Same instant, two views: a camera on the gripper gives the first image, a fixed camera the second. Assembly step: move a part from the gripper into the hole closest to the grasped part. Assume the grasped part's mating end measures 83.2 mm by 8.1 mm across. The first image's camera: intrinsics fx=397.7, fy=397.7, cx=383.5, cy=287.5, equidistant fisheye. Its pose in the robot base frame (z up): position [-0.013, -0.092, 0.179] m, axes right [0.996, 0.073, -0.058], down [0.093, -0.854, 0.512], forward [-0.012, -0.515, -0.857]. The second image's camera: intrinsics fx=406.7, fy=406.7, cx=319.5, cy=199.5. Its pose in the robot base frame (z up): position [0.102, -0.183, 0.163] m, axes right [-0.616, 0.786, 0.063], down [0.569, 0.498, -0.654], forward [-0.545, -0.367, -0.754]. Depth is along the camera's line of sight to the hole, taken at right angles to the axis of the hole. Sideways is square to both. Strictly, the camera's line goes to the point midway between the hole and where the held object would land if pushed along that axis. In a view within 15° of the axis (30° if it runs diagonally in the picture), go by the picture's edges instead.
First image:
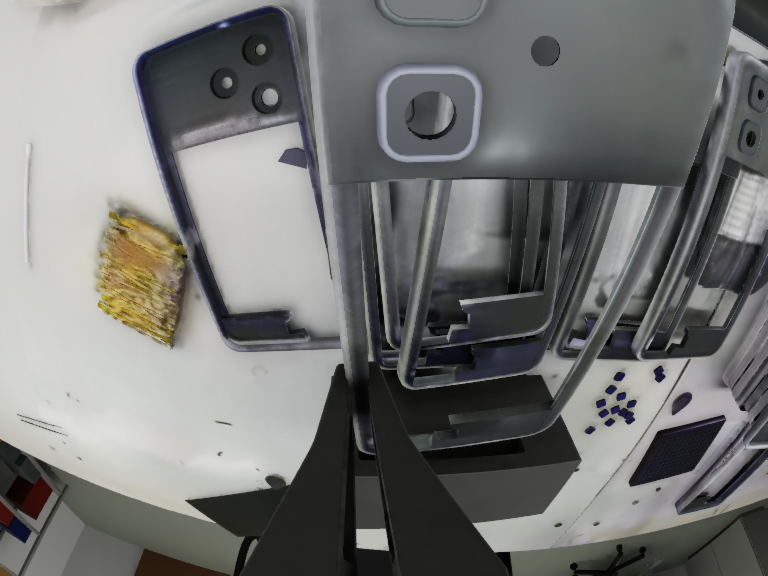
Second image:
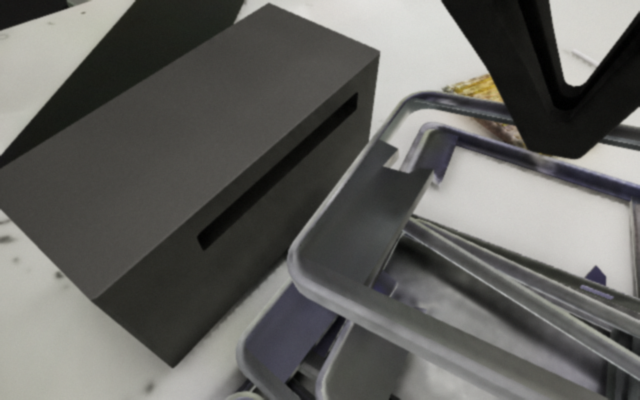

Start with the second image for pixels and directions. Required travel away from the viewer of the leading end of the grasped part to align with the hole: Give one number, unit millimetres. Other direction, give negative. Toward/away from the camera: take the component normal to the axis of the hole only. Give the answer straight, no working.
+9.4
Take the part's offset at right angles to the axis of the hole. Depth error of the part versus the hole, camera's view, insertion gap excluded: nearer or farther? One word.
nearer
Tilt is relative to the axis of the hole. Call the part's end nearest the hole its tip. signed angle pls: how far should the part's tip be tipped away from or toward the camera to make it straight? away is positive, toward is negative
-7°
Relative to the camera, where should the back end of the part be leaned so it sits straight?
Away from the camera
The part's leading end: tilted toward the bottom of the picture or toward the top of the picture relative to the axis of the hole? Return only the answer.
down
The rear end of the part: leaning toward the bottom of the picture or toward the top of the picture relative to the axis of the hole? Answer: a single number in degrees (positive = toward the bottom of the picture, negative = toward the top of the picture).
-11
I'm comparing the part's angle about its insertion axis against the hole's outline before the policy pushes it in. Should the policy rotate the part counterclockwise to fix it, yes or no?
No.
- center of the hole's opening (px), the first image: [444, 450]
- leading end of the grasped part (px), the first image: [456, 439]
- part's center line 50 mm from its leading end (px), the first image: [477, 374]
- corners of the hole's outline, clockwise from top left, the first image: [358, 444], [520, 438], [526, 452], [358, 460]
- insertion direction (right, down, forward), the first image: [-0.07, 0.85, 0.51]
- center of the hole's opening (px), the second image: [289, 162]
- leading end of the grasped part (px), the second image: [353, 171]
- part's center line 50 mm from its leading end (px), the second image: [524, 224]
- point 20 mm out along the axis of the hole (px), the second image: [333, 190]
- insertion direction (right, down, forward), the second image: [-0.79, -0.50, 0.37]
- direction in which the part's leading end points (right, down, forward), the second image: [-0.82, -0.30, 0.49]
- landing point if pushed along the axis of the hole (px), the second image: [290, 134]
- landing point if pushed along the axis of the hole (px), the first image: [445, 471]
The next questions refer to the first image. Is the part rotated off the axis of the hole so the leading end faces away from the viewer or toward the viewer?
away
